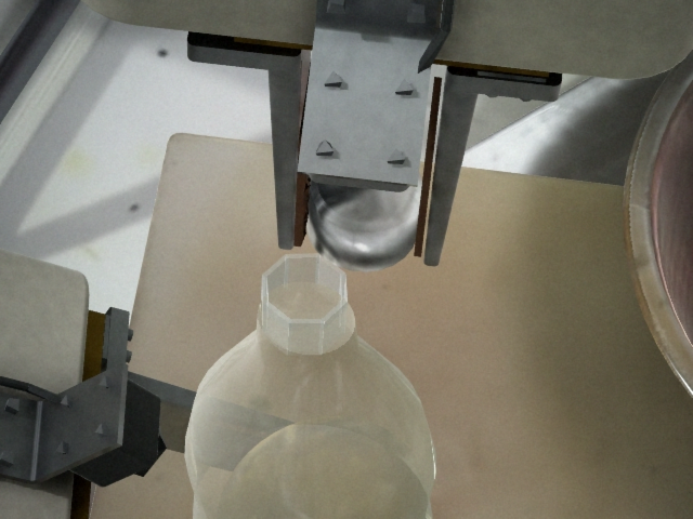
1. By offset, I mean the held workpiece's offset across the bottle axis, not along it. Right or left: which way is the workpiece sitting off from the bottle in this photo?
right
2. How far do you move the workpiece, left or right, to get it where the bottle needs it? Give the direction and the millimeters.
15 mm left
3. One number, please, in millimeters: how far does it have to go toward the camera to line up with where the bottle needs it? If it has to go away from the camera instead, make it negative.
+6 mm
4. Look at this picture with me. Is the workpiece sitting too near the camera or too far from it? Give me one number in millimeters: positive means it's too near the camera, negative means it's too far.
-6 mm
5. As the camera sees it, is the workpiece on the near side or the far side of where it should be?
the far side
